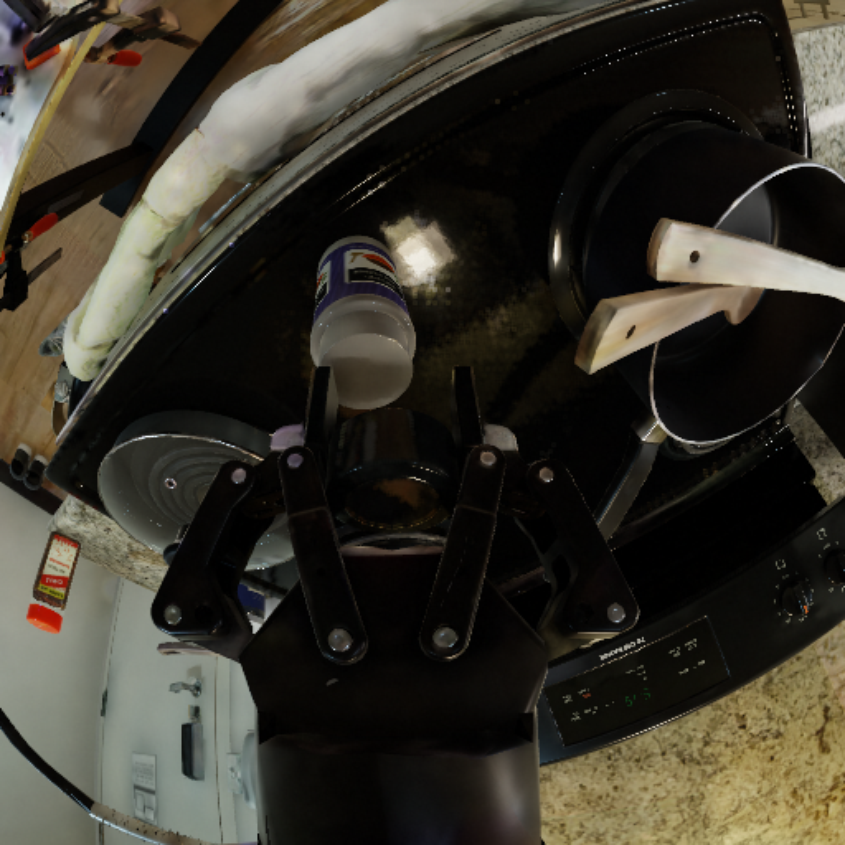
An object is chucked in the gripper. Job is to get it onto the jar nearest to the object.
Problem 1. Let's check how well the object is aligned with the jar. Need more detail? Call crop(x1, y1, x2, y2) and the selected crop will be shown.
crop(210, 240, 510, 540)
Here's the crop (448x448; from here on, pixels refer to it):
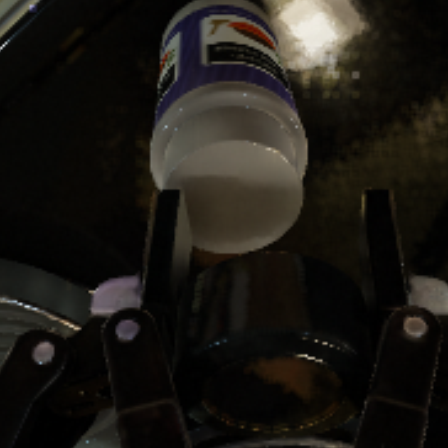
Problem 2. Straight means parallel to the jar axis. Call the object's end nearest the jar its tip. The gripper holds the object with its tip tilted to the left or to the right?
The tip is tilted to the right.
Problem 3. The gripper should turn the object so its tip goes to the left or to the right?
So the tip goes to the left.
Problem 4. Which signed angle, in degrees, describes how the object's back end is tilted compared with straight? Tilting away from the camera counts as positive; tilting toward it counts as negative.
+3°
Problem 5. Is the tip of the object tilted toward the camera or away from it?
toward
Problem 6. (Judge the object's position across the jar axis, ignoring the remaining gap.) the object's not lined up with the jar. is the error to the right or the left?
to the right
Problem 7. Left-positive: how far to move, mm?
6.1 mm
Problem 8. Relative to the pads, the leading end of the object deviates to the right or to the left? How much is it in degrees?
1° left
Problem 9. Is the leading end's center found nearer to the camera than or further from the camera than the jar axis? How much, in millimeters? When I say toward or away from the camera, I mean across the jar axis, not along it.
7.6 mm further
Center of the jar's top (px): x=233, y=201
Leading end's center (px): x=272, y=317
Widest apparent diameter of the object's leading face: 187 px
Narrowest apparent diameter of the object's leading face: 119 px
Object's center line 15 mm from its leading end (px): x=273, y=370
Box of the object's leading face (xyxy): [178, 251, 365, 370]
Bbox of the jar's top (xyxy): [162, 140, 303, 254]
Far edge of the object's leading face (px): x=278, y=369
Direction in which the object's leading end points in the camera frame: [-0.06, -0.74, 0.68]
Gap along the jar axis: 37.0 mm
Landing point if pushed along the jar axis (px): x=257, y=219
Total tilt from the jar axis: 7°
